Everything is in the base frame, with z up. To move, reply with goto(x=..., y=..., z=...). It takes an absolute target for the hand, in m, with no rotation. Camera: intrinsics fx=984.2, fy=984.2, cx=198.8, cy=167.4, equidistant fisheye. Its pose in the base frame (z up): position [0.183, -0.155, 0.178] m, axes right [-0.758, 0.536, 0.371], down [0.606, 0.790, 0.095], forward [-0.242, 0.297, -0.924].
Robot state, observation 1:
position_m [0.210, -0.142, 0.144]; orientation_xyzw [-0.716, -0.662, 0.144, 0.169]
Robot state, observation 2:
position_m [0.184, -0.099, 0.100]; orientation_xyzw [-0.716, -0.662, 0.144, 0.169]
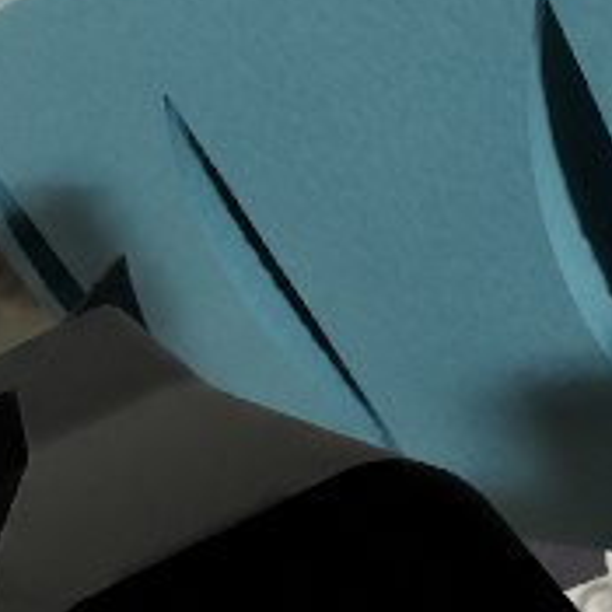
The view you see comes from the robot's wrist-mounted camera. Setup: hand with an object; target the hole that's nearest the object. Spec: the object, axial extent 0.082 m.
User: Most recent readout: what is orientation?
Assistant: [-0.716, -0.662, 0.144, 0.169]
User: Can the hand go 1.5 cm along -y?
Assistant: goto(x=0.184, y=-0.114, z=0.100)
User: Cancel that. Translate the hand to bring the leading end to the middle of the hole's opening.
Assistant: goto(x=0.171, y=-0.107, z=0.097)
